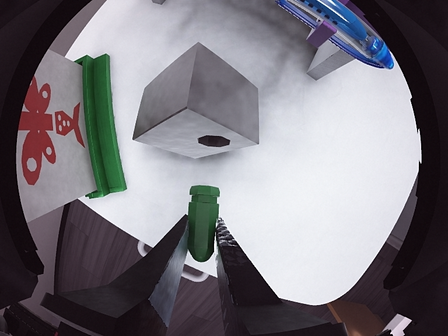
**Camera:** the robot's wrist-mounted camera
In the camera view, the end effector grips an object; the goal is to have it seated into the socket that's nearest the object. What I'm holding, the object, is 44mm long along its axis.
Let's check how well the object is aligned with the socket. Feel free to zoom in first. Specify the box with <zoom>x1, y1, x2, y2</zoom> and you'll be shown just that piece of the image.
<zoom>100, 50, 300, 250</zoom>
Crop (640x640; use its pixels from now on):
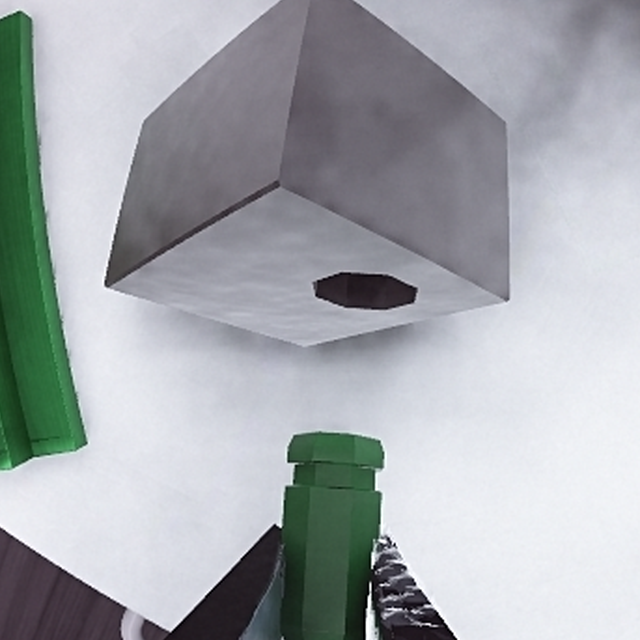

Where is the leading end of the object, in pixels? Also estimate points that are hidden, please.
(337, 438)

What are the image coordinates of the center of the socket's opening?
(365, 292)

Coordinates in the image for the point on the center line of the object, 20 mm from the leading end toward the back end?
(330, 549)

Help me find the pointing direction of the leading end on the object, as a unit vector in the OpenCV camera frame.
[0.05, -0.97, 0.24]

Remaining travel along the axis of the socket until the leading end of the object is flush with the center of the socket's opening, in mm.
25 mm

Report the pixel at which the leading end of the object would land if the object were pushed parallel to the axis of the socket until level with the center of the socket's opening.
(347, 307)

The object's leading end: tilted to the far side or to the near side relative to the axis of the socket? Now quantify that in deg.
far side, 1°

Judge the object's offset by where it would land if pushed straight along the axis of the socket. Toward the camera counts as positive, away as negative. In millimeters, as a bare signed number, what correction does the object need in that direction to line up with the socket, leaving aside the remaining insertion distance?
9

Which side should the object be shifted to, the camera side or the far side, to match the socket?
The camera side, 9 mm.

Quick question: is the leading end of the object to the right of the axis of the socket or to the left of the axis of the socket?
left
